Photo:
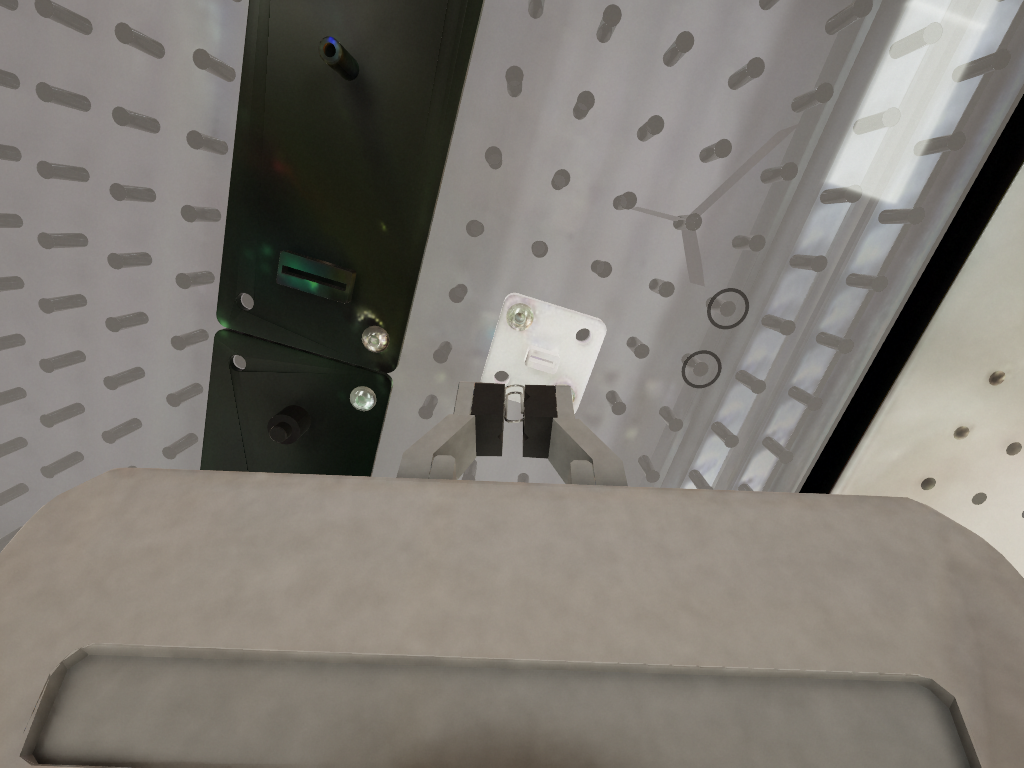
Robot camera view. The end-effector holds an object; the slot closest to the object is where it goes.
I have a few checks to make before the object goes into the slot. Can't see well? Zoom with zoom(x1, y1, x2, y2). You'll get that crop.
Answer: zoom(450, 330, 600, 480)
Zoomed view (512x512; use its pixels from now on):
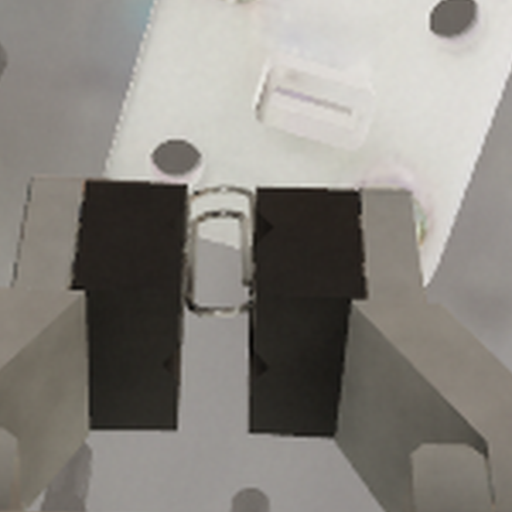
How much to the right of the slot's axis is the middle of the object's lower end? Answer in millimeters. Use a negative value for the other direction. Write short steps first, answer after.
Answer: Leading end at [220, 188], slot at [315, 108]
Gap along the axis ≈ 4.9 mm
Pushed straight in, it lands at [220, 174]
Its miss has a component of 100.8 px to the left
Scale that way ≈ 9.18 px/mm
Offset = 100.8 / 9.18 = 11.0 mm
Final answer: -11.0
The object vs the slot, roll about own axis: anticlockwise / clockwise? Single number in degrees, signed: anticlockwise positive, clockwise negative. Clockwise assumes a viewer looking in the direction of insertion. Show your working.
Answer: Across its leading end, its midline runs from [193, 190] to [247, 186]
Matched to the slot, that would run from [194, 181] to [246, 196]
So it's rolled about 22° anticlockwise
Final answer: 22
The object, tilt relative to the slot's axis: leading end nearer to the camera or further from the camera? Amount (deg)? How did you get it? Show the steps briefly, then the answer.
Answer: If it were straight, the object would be seen about 18° from end-on
It's seen about 18° from end-on
Its rear end leans 18 - 18 = 0°
Final answer: 0 degrees
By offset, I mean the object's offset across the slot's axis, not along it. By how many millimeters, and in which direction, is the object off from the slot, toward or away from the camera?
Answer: 6.6 mm away from the camera
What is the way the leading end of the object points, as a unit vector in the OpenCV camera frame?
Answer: [0.01, -0.31, 0.95]
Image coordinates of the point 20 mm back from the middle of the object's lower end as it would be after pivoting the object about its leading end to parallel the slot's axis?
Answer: [219, 254]
